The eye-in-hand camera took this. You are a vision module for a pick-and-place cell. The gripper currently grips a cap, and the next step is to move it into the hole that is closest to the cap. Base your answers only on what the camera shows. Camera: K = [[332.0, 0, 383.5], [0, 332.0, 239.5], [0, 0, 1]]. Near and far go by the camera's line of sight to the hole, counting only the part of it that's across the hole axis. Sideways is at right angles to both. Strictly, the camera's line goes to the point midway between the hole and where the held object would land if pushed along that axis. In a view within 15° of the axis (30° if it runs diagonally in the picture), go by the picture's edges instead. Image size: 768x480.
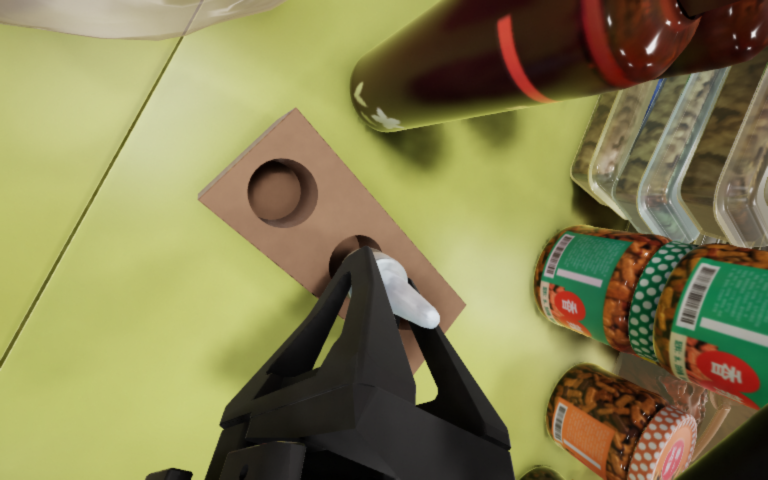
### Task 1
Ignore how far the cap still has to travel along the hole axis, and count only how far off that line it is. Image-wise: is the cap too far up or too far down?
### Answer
Too far down
